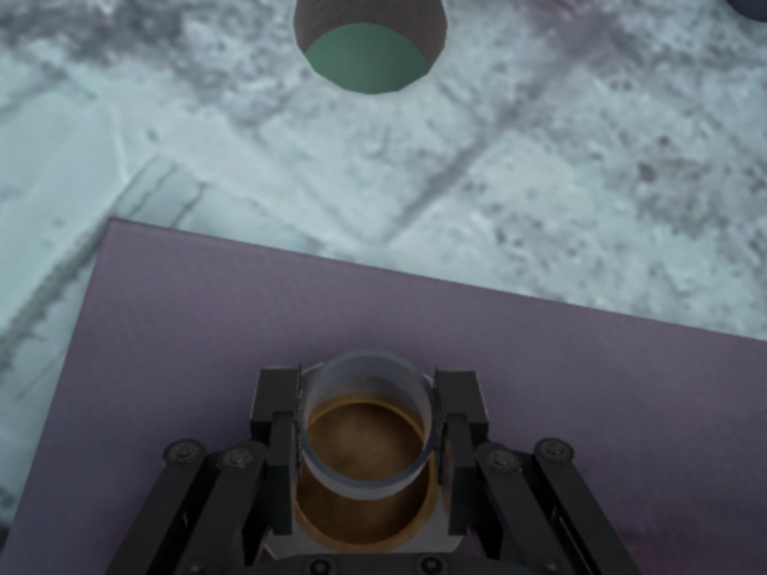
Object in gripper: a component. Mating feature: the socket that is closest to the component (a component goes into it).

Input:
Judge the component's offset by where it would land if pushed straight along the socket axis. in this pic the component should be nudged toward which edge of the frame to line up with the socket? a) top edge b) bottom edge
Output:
b
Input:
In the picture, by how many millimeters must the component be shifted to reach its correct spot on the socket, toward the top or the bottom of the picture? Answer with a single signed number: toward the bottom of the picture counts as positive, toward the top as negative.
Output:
+8.7 mm
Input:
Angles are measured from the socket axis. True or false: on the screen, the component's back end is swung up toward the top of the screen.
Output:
True
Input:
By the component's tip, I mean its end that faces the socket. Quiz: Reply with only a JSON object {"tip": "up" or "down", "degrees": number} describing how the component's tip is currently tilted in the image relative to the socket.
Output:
{"tip": "down", "degrees": 10.8}
